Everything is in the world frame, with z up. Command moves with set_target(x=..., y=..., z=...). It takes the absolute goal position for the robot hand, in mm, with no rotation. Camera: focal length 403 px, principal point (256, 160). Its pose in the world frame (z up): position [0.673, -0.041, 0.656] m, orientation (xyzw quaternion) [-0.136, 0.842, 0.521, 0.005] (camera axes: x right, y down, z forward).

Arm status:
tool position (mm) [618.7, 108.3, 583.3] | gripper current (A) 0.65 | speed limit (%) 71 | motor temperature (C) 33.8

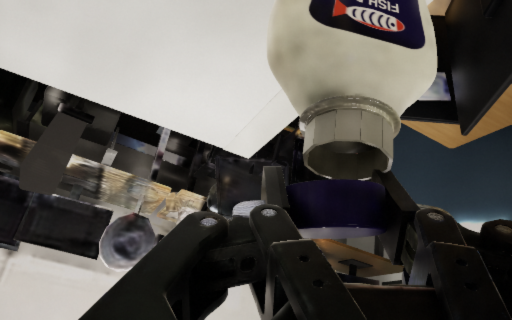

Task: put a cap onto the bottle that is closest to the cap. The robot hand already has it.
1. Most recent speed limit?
71%

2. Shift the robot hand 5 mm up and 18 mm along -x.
set_target(x=600.7, y=108.3, z=588.3)
